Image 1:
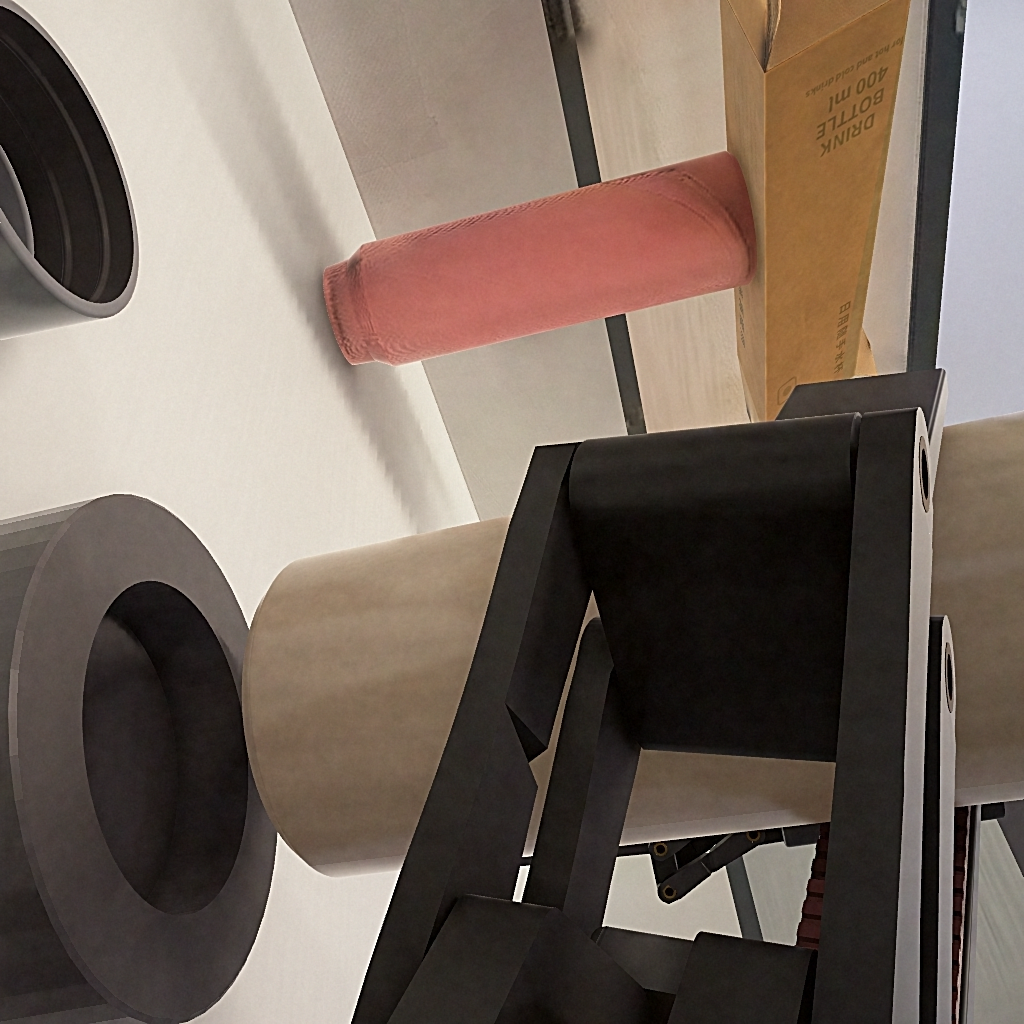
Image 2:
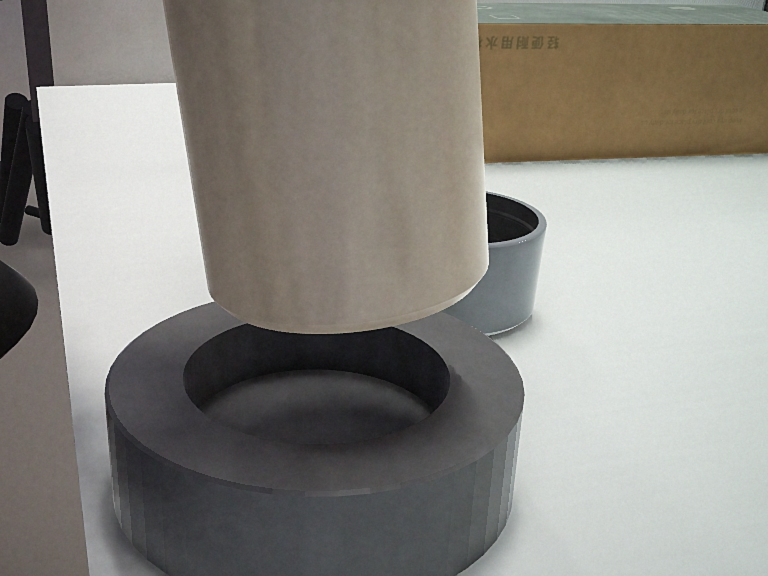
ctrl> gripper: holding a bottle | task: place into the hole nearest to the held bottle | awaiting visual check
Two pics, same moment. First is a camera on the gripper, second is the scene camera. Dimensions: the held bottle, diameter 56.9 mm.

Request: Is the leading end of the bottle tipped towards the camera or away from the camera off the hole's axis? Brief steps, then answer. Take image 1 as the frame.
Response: If it were straight, the bottle would be seen about 71° from end-on
It's seen about 63° from end-on
Its tail end leans 71 - 63 = 8° towards the camera, so its leading end points away from the camera
Answer: Away

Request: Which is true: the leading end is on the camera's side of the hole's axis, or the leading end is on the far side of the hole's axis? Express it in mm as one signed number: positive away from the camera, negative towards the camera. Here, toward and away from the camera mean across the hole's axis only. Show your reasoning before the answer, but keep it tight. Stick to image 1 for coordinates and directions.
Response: Image 1: leading end at x=318, y=713, hole at x=177, y=741
Image 2: leading end at x=349, y=281, hole at x=317, y=371
Let g be the gap along the axis, d the offset away from image 1's camera, and s the offset downward in image 1
s ≈ 0.1 mm
In image 1 it looks 24.5 mm out along the axis: 0.89 g + 0.45 d = 24.5
In image 2 it looks 6.2 mm across the axis (right is positive): 0.8 d - 0.6 s = 6.2
Solving: g = 23.6 mm, d = 7.8 mm
Answer: +7.8

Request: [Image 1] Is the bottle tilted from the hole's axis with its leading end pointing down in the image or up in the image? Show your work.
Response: Leading end at x=318, y=713
50 mm back along its center line: x=584, y=671
If it were straight, that would be at x=587, y=660
The difference has a component of 9.7 px down in the image
At about 5.85 px/mm, that's 9.7 / 5.85 = 1.7 mm
Its tail end leans asin(1.7 / 50) = 2° that way, so its leading end points up in the image
Answer: Up
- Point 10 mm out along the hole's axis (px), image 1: x=230, y=730
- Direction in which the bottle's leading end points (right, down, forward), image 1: [-0.95, 0.19, 0.24]
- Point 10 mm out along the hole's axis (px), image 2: x=318, y=330
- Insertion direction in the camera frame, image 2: [-0.04, 0.91, 0.40]
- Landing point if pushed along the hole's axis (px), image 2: x=346, y=382
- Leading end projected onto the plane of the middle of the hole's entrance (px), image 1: x=198, y=737

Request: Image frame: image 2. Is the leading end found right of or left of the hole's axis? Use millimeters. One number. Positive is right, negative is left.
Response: +6.2

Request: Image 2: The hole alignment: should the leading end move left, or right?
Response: Left

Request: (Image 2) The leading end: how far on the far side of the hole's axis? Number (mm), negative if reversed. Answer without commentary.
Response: -4.7

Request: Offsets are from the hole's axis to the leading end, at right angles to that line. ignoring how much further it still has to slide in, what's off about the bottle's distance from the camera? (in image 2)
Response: it's too close
